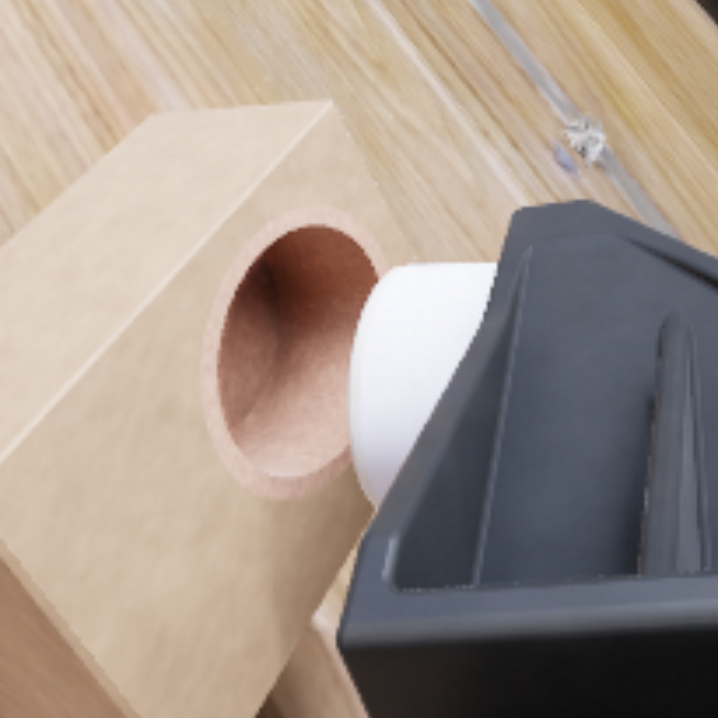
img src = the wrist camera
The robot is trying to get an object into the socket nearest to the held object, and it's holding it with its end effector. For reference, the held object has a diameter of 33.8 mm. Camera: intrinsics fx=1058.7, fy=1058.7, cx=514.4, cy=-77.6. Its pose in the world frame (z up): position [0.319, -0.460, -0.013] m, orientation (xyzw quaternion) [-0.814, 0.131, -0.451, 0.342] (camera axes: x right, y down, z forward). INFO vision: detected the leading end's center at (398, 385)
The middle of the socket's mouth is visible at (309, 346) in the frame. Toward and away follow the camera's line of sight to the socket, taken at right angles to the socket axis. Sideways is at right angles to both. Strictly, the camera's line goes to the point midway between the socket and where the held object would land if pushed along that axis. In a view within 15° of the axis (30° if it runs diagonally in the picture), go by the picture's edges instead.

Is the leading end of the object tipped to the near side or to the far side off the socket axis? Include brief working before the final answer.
If it were straight, the object would be seen about 50° from end-on
It's seen about 65° from end-on
Its back end leans 65 - 50 = 15° to the far side, so its leading end points to the near side
Answer: Near side

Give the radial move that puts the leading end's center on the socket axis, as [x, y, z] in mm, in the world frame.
[0.8, 3.4, 2.3]

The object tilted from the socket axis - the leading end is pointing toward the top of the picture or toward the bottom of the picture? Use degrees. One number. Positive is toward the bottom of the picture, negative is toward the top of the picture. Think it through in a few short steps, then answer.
Leading end at (398, 385)
10 mm back along its center line: (461, 385)
If it were straight, that would be at (452, 391)
The difference has a component of 6.2 px toward the top of the picture
At about 7.61 px/mm, that's 6.2 / 7.61 = 0.8 mm
Its back end leans asin(0.8 / 10) = 5° that way, so its leading end points toward the bottom of the picture
Answer: 5

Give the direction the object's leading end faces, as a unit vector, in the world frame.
[-0.26, 0.53, -0.80]

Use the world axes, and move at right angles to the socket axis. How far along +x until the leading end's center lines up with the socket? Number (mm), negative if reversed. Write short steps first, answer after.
Move toward the bottom of the picture ≈ -4.1 mm, along [-0.29, -0.79, -0.53]
Move to the far side ≈ -0.4 mm, along [0.96, -0.24, -0.16]
x: -4.1 × -0.29 + -0.4 × 0.96 = 0.8 mm
Answer: 0.8

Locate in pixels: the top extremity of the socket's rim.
(329, 226)

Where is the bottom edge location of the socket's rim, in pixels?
(289, 477)

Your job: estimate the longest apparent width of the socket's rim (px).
255 px

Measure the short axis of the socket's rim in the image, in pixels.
165 px

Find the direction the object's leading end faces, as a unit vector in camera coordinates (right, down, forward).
[-0.94, 0.12, 0.31]

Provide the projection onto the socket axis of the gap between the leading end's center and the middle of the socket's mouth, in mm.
18.8 mm

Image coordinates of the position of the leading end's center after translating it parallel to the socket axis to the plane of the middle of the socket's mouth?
(307, 374)

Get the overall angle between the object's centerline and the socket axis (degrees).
15°
